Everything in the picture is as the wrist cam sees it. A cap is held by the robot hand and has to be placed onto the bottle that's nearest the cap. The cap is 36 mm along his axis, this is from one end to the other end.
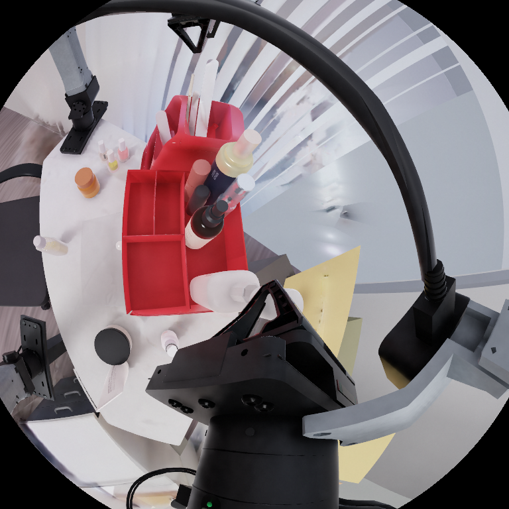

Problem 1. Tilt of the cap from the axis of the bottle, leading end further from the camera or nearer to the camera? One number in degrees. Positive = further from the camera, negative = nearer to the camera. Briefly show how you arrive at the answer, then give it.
Leading end at (262, 301)
10 mm back along its center line: (269, 303)
If it were straight, that would be at (268, 302)
The difference has a component of 1.2 px further from the camera
At about 1.08 px/mm, that's 1.2 / 1.08 = 1.1 mm
Its back end leans asin(1.1 / 10) = 6° that way, so its leading end points nearer to the camera
Answer: -6

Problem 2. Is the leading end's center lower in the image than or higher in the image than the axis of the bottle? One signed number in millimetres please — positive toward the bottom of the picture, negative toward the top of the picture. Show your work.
Leading end at (262, 301), bottle at (251, 293)
Gap along the axis ≈ 21.8 mm
Pushed straight on, it lands at (250, 300)
Its miss has a component of 7.2 px toward the bottom of the picture
Scale that way ≈ 1.07 px/mm
Offset = 7.2 / 1.07 = 6.7 mm
Answer: 6.7

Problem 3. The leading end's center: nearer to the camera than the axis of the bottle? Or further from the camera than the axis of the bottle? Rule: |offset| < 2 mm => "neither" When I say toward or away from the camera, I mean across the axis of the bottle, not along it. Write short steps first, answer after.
Leading end at (262, 301), bottle at (251, 293)
Gap along the axis ≈ 21.8 mm
Pushed straight on, it lands at (250, 300)
Its miss has a component of 0.6 px nearer to the camera
Scale that way ≈ 0.96 px/mm
Offset = 0.6 / 0.96 = 0.6 mm
Answer: neither
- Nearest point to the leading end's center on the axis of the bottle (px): (263, 293)
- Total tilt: 6 deg
